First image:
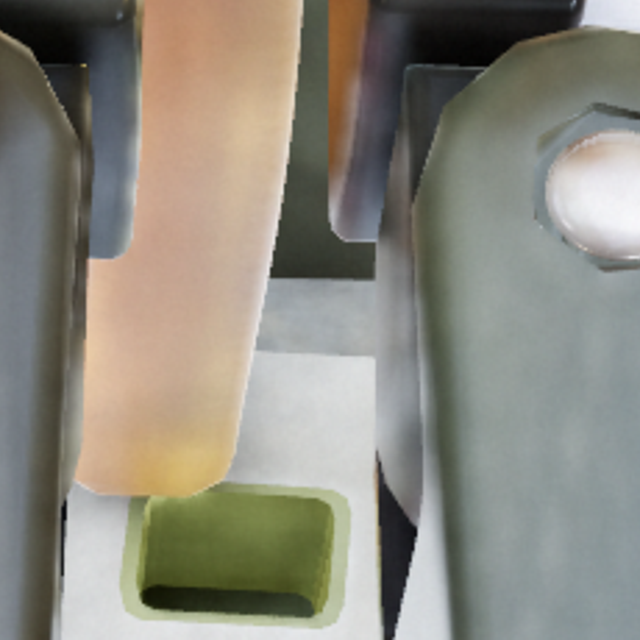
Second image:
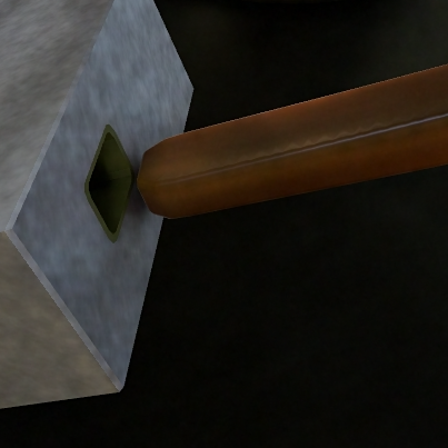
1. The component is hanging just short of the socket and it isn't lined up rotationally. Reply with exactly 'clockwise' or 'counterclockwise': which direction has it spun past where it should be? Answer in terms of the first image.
counterclockwise
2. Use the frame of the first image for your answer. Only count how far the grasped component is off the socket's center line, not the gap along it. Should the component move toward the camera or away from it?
toward
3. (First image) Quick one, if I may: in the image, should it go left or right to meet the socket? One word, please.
right
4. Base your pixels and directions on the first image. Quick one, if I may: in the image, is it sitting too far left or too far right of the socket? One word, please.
left
